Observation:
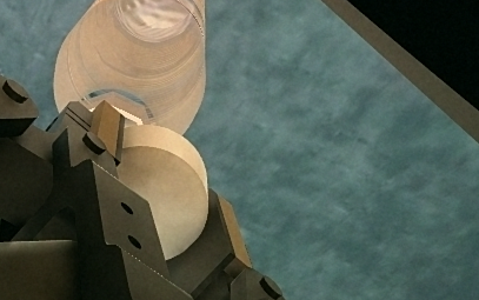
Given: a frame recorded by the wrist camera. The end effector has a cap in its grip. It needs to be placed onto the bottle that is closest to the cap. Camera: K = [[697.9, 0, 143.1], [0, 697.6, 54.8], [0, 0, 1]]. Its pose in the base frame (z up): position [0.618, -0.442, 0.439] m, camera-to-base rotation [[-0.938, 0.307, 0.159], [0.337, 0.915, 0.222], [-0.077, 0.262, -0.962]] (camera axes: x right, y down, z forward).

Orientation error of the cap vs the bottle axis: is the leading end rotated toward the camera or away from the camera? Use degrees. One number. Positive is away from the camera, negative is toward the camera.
-1
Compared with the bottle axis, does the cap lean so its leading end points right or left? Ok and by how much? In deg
1° left
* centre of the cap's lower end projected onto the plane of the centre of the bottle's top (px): [150, 158]
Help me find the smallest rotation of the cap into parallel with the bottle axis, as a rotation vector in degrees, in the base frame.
[1, 0, 0]
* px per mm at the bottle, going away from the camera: 3.4
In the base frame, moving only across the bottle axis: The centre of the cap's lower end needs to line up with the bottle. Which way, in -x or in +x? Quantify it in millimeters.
10.3 mm +x
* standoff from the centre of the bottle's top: 14.1 mm
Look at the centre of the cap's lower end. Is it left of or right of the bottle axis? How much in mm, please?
12.2 mm right
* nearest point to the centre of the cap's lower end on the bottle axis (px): [99, 169]
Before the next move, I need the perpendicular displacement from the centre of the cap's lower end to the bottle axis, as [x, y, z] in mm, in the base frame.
[10.3, -6.6, 0.0]
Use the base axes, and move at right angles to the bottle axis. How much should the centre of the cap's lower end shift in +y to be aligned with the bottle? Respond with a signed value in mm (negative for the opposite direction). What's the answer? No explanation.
-6.6
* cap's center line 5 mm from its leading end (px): [145, 190]
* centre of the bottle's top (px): [106, 147]
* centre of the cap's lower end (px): [146, 180]
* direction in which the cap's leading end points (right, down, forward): [0.07, -0.28, 0.96]
